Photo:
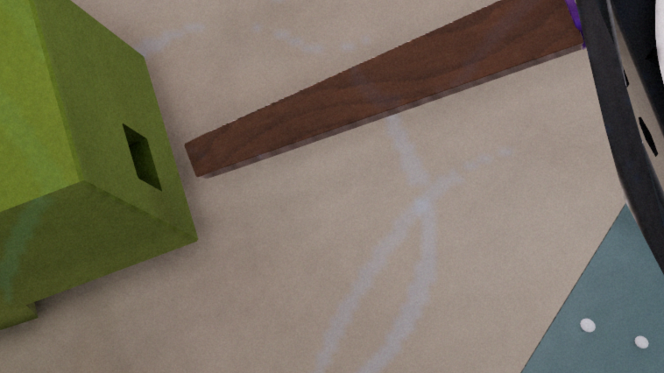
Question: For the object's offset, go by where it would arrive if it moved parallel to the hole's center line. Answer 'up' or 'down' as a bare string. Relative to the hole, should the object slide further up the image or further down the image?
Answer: up
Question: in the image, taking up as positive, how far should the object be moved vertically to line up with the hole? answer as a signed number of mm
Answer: +4.1 mm
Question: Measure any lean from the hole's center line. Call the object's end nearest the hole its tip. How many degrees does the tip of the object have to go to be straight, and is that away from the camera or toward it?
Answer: 3°, away from the camera
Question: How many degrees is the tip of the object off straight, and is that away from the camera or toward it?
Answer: 3°, toward the camera
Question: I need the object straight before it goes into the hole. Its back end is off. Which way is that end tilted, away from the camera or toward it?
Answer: Away from the camera.
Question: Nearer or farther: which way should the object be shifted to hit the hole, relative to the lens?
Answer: Farther
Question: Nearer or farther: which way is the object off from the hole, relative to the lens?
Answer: Nearer
